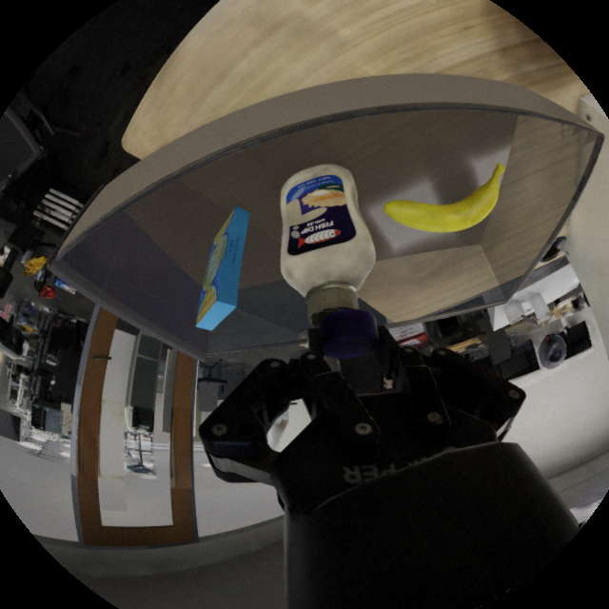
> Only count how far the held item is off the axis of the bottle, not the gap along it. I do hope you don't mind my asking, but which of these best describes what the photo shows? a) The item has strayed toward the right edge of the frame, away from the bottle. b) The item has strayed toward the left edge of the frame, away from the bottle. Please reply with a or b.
a

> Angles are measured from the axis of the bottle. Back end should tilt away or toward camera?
away

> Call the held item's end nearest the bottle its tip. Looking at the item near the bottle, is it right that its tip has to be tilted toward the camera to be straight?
Yes
